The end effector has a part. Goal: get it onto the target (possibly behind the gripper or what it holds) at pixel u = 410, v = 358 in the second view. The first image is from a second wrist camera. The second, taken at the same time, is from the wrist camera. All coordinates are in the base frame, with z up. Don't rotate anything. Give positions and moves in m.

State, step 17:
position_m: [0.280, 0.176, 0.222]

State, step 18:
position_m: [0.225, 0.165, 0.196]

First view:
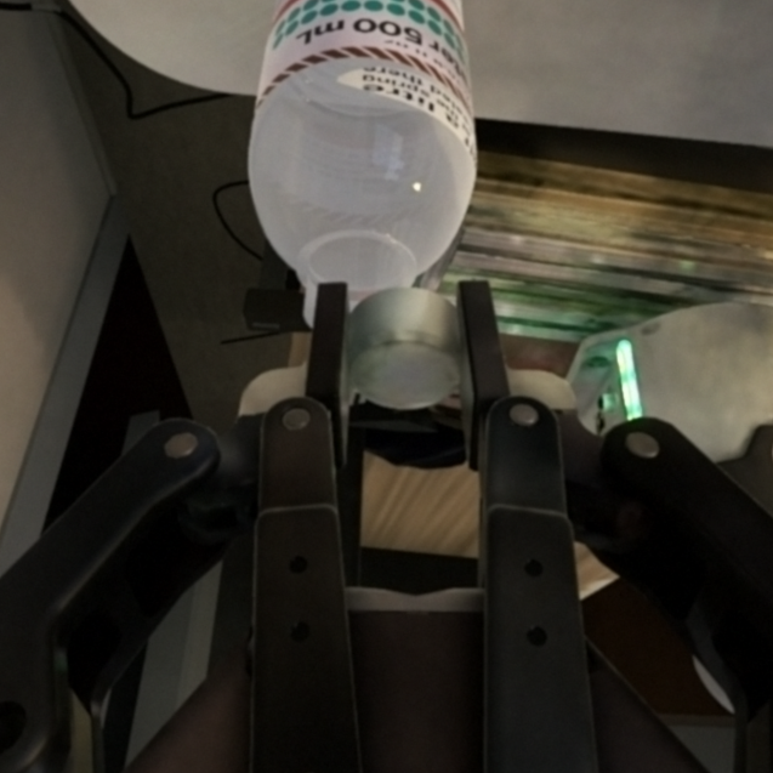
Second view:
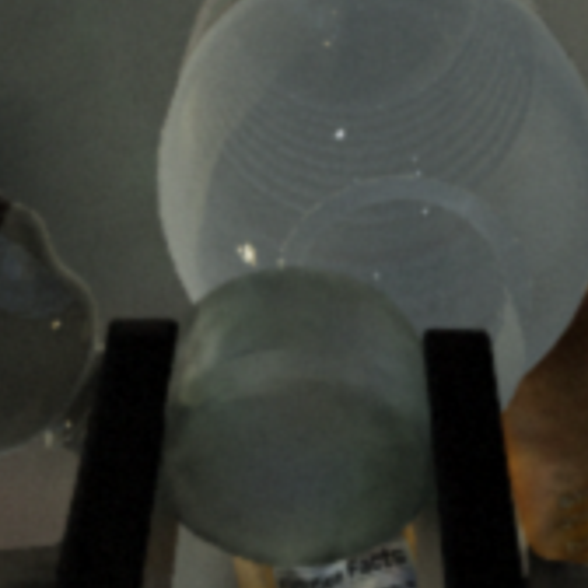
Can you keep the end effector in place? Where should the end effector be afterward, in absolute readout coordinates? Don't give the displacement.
[0.225, 0.165, 0.196]
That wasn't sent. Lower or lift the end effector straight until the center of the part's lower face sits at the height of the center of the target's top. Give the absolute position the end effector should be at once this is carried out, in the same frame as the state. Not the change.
[0.225, 0.165, 0.192]
